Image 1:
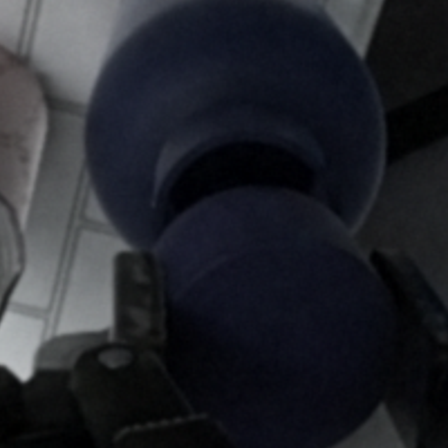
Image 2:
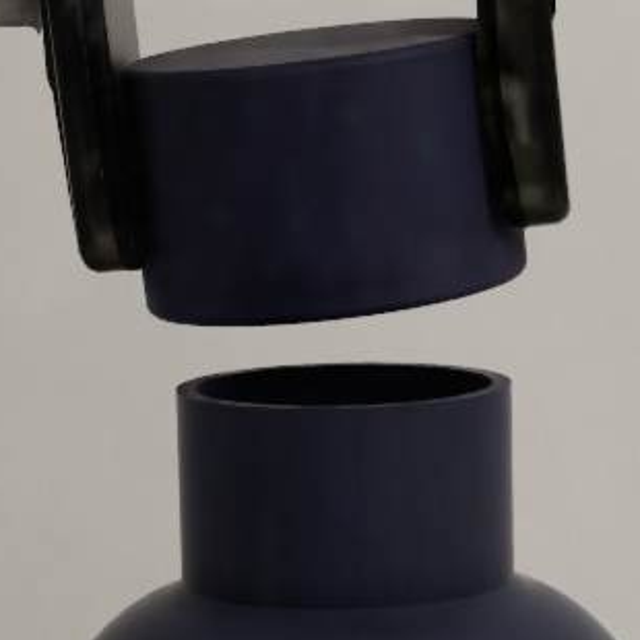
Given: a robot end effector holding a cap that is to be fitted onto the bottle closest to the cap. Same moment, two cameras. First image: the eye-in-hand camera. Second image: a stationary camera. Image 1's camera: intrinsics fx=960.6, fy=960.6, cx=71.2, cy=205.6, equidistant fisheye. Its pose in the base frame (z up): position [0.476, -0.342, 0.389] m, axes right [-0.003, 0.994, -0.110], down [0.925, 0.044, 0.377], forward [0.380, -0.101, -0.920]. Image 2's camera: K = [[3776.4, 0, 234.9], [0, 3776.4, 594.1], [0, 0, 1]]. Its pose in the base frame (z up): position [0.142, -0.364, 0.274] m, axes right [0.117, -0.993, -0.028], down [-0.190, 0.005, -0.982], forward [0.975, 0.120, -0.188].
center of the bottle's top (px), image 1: [247, 221]
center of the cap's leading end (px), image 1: [252, 291]
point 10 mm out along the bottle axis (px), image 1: [250, 243]
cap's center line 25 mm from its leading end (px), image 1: [275, 354]
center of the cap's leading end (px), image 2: [337, 291]
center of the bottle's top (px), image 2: [343, 384]
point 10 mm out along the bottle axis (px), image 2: [341, 292]
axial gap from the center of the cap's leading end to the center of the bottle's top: 9.0 mm
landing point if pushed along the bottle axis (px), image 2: [339, 371]
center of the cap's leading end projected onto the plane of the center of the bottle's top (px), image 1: [250, 270]
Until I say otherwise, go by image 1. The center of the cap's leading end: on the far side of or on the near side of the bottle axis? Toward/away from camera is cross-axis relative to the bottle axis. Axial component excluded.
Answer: far side
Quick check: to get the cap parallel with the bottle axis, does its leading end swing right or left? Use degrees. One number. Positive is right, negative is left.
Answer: 6
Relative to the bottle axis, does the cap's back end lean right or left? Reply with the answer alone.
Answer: right
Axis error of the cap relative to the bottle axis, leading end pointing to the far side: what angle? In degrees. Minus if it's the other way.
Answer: 2
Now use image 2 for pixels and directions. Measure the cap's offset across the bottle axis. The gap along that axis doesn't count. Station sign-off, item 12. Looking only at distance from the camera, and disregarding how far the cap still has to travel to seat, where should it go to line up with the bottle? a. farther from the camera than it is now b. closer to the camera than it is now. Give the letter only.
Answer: b
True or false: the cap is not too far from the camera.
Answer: False
